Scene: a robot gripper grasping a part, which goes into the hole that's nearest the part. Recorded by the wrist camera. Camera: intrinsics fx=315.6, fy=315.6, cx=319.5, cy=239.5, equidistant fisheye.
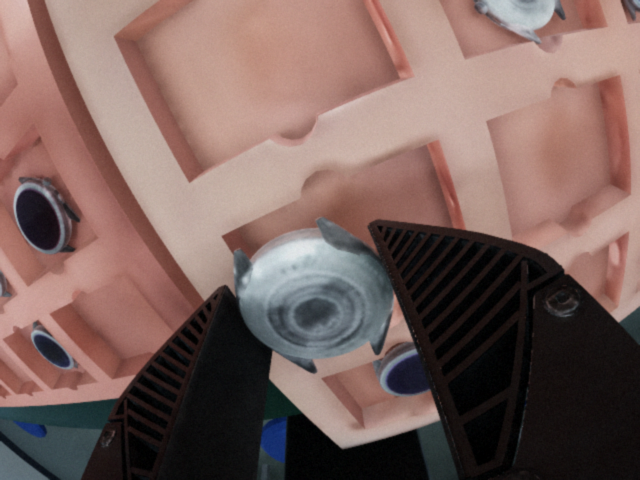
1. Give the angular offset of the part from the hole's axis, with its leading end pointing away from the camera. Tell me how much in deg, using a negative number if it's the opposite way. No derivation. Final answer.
-2

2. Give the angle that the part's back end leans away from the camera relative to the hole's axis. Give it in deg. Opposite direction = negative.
2

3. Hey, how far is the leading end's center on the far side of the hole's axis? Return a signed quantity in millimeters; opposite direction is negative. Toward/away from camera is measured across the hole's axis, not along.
-5.4

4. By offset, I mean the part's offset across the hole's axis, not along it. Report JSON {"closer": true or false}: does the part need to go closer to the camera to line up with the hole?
{"closer": false}

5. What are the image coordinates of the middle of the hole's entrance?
(361, 259)

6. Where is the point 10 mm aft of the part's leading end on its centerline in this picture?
(316, 315)

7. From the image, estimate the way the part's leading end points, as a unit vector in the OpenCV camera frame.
[-0.04, -0.47, 0.88]

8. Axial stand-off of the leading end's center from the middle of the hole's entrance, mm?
22.3 mm

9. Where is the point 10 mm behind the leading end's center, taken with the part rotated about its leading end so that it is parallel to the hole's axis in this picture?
(316, 314)

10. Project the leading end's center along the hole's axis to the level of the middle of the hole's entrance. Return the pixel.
(314, 254)

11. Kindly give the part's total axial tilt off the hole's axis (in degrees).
2 degrees
